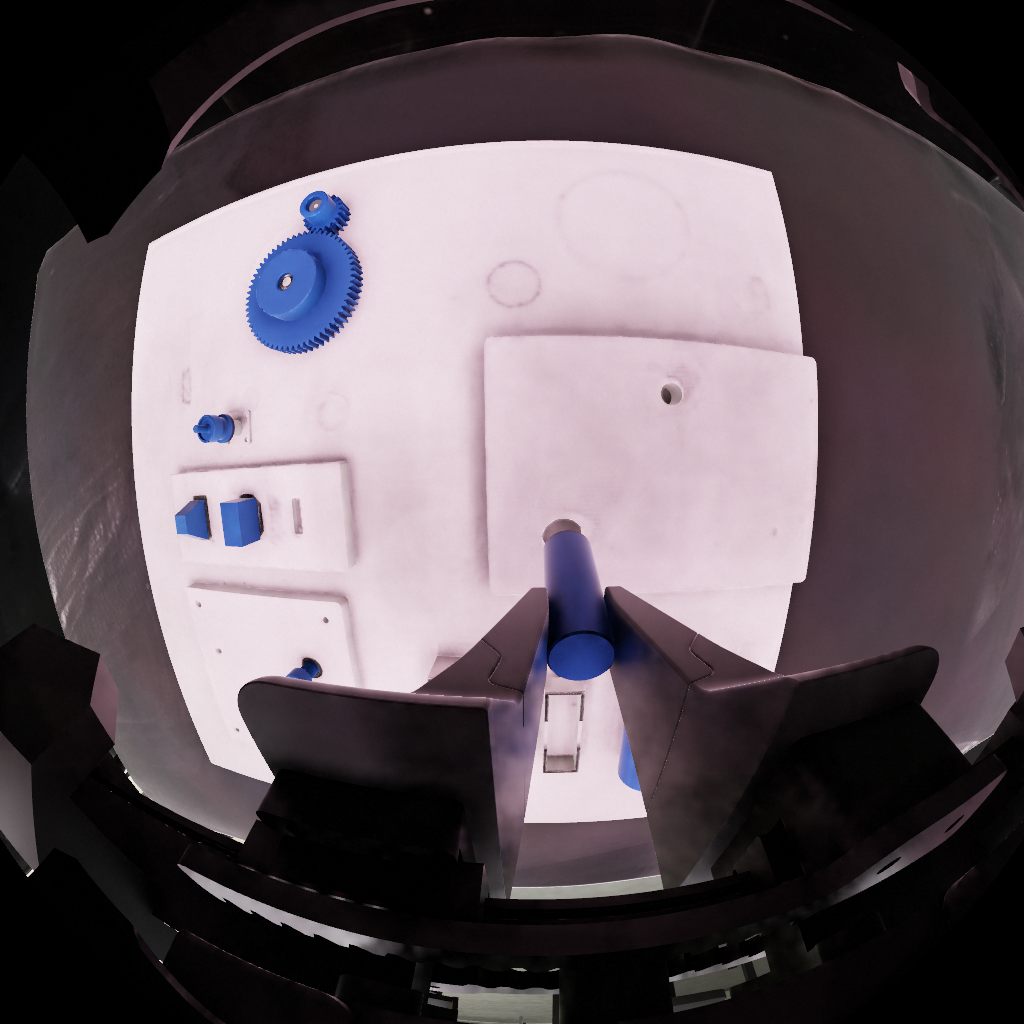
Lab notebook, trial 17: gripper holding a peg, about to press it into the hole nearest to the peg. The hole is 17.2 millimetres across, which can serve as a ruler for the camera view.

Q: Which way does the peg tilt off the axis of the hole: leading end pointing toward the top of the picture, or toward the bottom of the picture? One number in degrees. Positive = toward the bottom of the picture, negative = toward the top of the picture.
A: -14
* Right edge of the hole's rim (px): [584, 539]
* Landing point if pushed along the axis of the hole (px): [561, 530]
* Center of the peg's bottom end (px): [567, 551]
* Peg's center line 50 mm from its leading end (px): [581, 658]
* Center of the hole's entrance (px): [563, 539]
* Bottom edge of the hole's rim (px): [562, 560]

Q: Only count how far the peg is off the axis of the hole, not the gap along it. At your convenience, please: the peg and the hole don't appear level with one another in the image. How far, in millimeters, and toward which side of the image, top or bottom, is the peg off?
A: Toward the top, 4 mm

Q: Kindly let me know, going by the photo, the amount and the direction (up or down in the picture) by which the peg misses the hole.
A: Up, 4 mm
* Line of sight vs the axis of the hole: 14°
